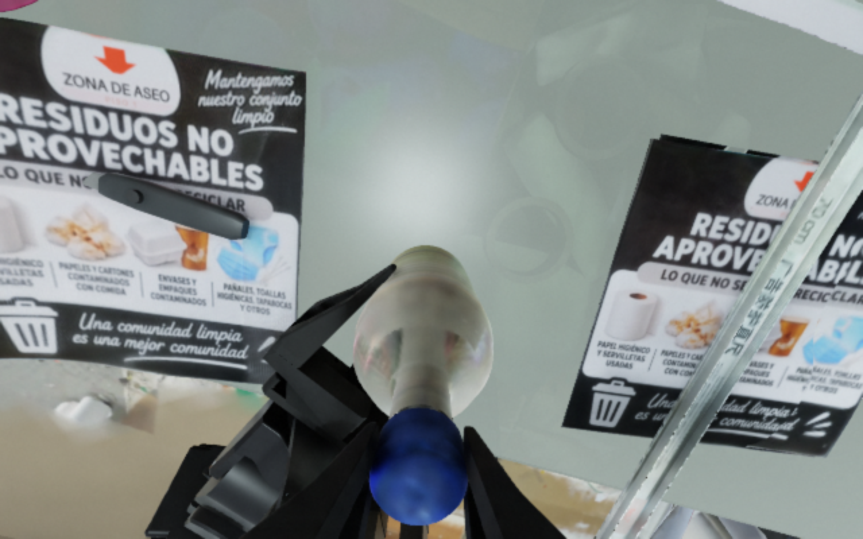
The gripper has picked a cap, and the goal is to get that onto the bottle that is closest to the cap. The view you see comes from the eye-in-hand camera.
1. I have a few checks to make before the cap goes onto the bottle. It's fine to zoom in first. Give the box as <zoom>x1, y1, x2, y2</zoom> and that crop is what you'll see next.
<zoom>340, 359, 520, 539</zoom>
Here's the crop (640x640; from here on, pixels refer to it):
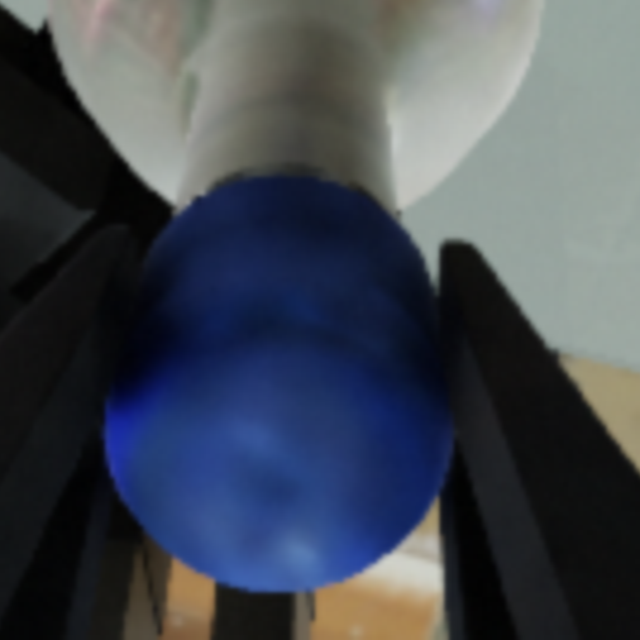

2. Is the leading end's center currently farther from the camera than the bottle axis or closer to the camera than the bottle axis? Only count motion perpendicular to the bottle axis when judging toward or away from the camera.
Closer

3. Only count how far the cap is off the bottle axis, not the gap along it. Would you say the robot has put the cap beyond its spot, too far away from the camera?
No

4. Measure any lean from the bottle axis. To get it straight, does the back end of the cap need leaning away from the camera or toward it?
Away from the camera

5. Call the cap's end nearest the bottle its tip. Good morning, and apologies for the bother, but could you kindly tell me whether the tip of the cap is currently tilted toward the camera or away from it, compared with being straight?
Away

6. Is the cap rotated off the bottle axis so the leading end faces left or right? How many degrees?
Right, 1 deg

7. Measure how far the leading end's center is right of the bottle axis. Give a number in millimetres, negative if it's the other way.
0.2

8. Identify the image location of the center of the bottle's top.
(284, 263)

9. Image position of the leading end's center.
(285, 312)

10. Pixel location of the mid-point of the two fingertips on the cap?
(286, 288)

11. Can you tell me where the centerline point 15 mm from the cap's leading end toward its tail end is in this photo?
(277, 455)

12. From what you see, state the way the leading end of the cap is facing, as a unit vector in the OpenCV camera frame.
[0.01, -0.15, 0.99]

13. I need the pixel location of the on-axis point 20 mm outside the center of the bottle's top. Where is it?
(276, 457)

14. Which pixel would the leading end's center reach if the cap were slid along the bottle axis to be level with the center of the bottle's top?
(288, 246)

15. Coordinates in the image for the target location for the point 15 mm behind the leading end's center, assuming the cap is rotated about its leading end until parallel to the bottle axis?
(279, 471)
